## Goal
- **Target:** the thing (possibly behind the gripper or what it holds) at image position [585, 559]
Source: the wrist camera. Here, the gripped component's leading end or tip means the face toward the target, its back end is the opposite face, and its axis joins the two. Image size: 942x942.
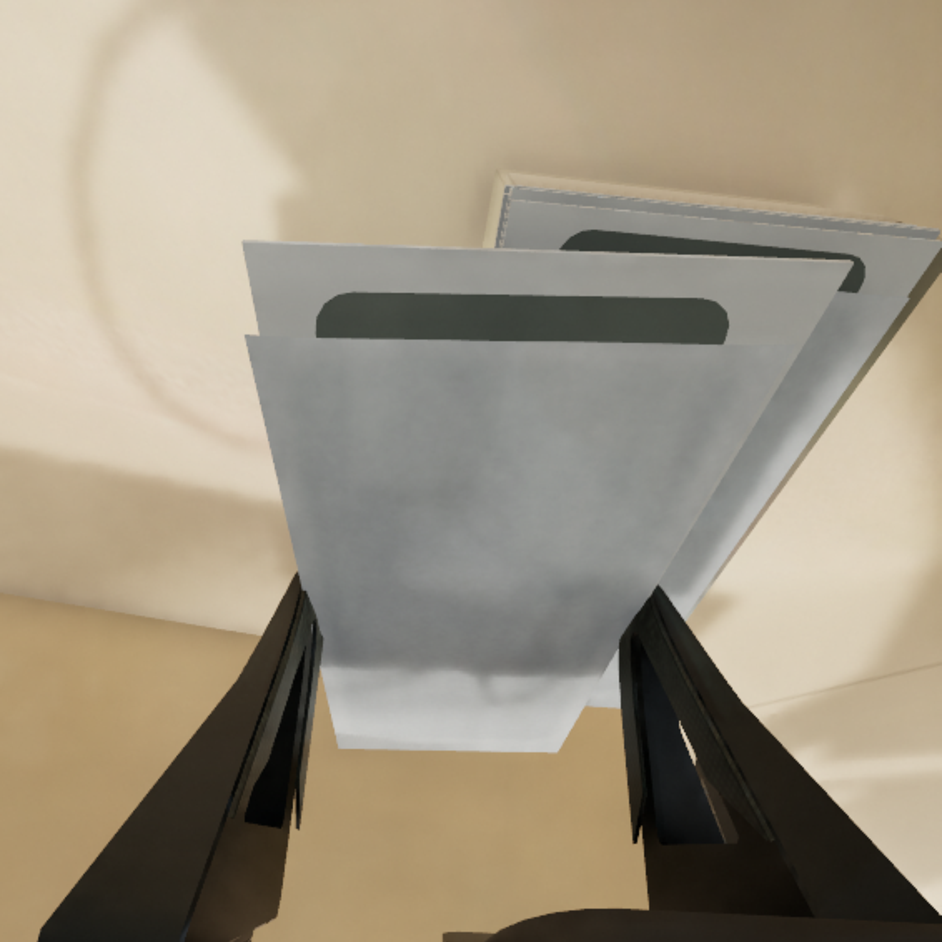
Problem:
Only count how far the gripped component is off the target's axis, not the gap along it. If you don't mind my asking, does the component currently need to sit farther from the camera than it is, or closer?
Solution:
farther

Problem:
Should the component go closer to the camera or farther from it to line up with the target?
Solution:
Farther

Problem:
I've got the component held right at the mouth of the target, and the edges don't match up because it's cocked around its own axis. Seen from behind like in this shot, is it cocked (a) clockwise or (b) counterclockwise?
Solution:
b

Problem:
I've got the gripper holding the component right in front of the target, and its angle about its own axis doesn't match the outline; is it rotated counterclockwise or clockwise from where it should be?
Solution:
It's rotated 3° counterclockwise from where it should be.

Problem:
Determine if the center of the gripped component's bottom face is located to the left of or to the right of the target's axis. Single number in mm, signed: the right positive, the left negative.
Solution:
-33.0

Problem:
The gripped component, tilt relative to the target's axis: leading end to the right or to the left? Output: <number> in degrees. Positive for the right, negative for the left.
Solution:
1

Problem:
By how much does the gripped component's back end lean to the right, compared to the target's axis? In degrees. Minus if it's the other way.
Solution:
-1

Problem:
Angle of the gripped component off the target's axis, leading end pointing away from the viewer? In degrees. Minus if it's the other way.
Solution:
-4

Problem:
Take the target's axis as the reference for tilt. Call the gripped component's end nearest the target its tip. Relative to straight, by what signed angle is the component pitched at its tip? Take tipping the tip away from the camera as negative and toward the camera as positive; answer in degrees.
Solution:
+4°

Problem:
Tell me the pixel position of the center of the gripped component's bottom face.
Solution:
(473, 615)

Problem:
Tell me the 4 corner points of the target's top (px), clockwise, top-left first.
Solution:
(504, 220), (941, 262), (622, 710), (419, 697)

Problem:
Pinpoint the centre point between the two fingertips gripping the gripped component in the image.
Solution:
(471, 593)

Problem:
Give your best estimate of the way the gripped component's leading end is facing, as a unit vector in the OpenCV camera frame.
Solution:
[0.01, -0.73, 0.68]

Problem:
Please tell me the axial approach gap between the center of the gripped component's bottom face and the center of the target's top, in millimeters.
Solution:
26.3 mm

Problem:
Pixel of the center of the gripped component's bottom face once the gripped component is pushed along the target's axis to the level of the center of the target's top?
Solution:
(467, 544)
